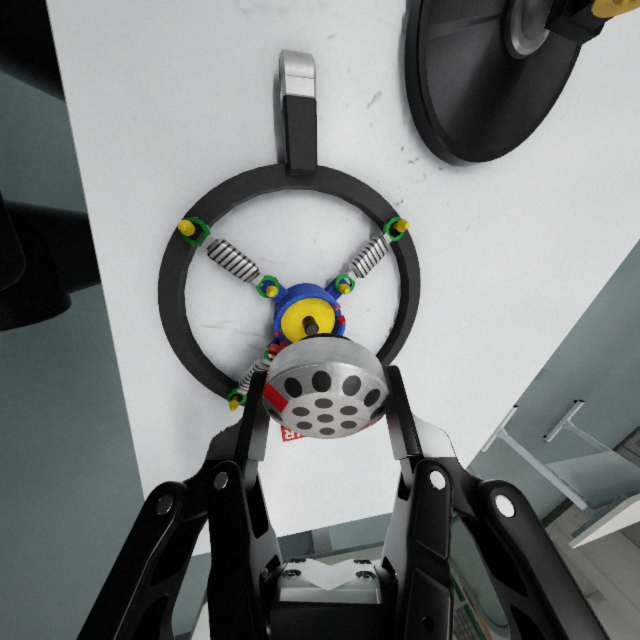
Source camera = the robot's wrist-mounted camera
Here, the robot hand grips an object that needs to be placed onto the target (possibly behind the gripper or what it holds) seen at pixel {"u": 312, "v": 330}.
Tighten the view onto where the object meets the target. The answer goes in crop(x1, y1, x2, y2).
crop(240, 320, 390, 470)
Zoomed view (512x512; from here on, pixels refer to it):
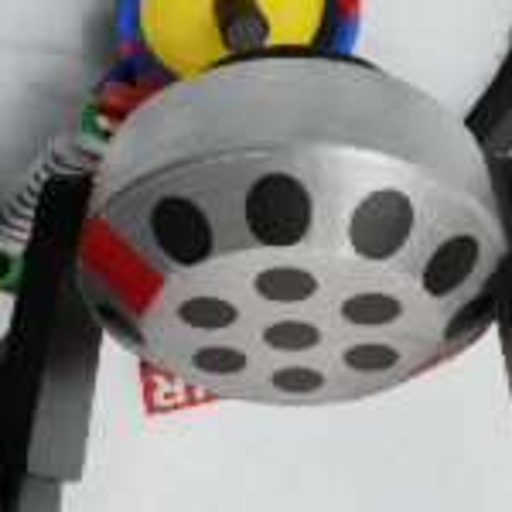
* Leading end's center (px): [291, 143]
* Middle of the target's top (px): [246, 34]
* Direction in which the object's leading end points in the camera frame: [0.02, -0.58, 0.81]
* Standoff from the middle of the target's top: 43.8 mm
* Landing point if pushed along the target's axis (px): [245, 34]
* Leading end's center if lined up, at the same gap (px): [291, 144]
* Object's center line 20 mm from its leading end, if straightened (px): [324, 220]
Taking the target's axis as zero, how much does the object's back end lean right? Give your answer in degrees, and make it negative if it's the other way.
-17
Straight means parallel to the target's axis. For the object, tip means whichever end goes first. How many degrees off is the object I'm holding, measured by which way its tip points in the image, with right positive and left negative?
17°
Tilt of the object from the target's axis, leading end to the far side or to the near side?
Near side
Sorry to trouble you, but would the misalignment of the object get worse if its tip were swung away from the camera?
No
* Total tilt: 18 degrees
